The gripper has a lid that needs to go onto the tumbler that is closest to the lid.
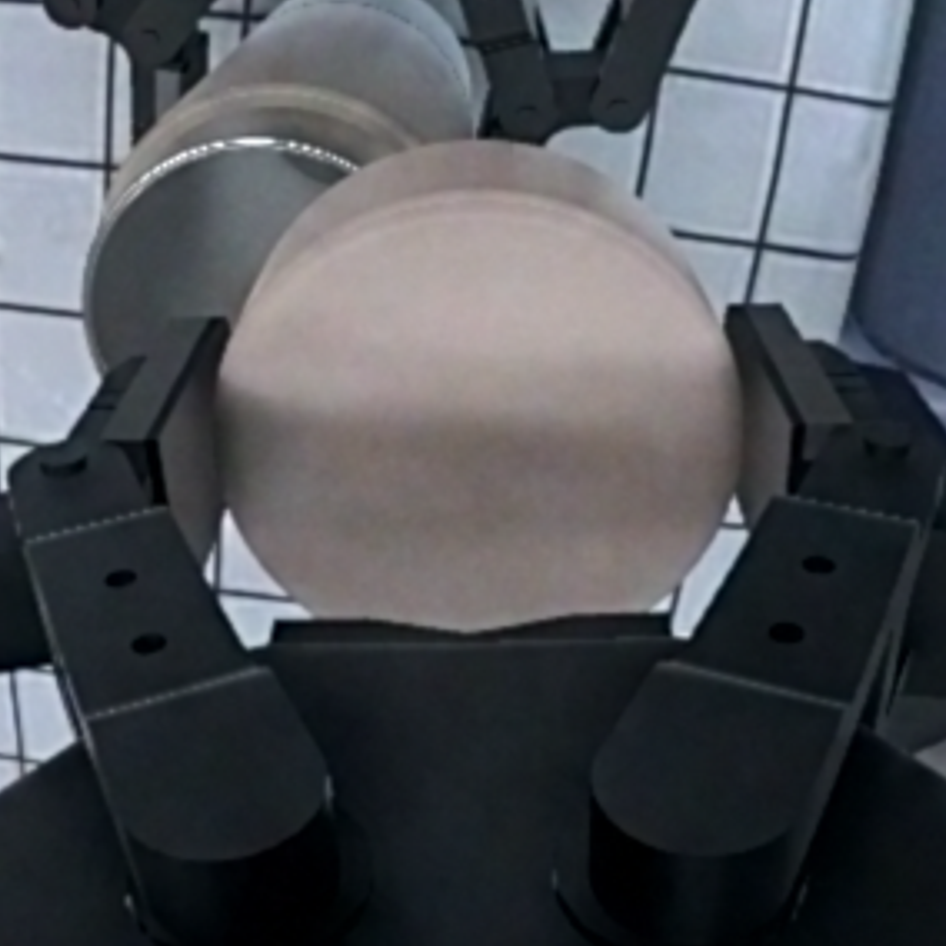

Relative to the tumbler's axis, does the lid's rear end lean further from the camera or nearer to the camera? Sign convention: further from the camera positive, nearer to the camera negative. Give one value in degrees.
-0.4
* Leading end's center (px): [478, 369]
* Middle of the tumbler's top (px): [262, 321]
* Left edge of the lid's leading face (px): [246, 324]
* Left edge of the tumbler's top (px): [78, 286]
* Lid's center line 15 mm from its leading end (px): [478, 418]
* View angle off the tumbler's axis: 24.2°
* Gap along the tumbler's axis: 16.0 mm
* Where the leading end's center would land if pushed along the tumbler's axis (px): [477, 323]
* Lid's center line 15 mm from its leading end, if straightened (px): [479, 419]
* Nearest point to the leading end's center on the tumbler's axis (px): [244, 366]
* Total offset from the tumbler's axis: 31.9 mm
